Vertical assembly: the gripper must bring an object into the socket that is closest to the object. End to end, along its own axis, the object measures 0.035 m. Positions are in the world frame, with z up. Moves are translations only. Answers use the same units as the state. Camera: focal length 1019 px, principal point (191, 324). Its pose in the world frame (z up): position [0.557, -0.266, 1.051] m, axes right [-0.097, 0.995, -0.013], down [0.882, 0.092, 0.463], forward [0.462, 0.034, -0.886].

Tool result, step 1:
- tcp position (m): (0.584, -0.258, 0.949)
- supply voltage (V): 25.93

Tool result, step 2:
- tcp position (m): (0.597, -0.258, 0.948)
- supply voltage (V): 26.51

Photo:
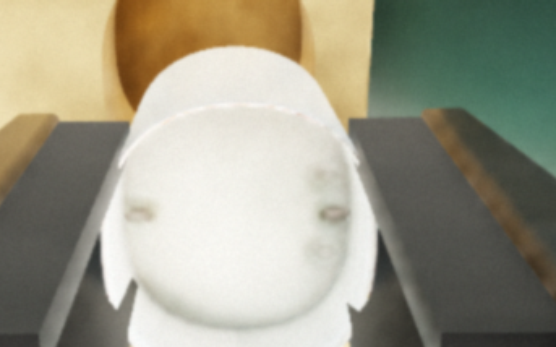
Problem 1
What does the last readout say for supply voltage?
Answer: 26.51 V

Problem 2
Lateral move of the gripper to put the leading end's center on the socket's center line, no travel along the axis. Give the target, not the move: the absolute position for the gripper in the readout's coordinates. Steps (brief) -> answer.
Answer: Now at (0.597, -0.258, 0.948)
Move by (-0.009, -0.004, 0.000)
x: 0.597 - 0.009 = 0.588
y: -0.258 - 0.004 = -0.262
z: 0.948 + 0.000 = 0.948
=> (0.588, -0.262, 0.948)

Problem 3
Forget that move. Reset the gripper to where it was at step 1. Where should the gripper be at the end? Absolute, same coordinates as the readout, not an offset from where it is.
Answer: (0.584, -0.258, 0.949)
